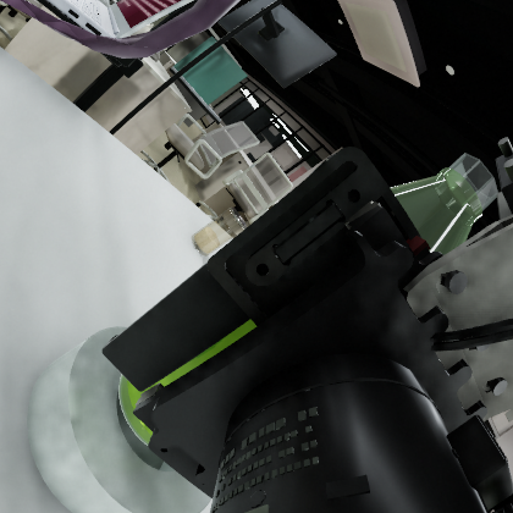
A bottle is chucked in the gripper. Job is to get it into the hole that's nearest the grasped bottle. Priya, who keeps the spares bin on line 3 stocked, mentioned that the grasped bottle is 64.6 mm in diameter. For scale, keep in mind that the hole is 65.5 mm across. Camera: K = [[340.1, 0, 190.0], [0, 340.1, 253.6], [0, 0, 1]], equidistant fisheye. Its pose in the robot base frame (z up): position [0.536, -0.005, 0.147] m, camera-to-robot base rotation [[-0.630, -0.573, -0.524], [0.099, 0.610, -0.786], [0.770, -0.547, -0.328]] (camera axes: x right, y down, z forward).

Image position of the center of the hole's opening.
(158, 419)
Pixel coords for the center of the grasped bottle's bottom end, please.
(157, 407)
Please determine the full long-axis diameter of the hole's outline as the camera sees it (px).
107
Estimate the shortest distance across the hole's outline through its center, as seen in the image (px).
68
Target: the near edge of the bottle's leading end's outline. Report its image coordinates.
(124, 420)
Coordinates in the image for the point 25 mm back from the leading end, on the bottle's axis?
(188, 390)
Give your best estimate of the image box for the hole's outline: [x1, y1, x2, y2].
[116, 370, 193, 471]
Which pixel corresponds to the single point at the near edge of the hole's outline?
(123, 434)
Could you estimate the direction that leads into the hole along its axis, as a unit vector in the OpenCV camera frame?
[-0.77, 0.55, 0.33]
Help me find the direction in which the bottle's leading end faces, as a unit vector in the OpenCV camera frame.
[-0.72, 0.60, 0.34]
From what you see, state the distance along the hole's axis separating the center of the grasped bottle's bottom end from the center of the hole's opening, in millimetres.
4
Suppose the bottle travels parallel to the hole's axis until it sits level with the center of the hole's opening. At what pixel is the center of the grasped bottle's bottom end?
(153, 409)
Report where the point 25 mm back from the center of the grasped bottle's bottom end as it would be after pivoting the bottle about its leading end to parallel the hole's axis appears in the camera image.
(190, 392)
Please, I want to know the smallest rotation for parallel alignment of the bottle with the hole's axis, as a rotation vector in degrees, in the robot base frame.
[-2, -4, 0]
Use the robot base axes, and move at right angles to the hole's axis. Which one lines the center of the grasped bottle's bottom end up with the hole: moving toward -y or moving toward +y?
+y
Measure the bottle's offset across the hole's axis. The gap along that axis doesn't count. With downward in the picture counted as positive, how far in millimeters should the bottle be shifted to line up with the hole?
+7 mm
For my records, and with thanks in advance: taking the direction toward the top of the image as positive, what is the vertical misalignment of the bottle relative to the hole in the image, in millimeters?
+7 mm
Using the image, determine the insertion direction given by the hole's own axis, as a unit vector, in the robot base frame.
[0.00, 0.00, -1.00]
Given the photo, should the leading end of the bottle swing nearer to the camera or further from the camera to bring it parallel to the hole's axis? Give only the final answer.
Nearer
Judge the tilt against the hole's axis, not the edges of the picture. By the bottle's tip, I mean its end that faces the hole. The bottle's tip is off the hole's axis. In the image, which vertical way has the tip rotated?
Down
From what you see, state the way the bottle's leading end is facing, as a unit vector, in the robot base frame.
[-0.07, 0.03, -1.00]
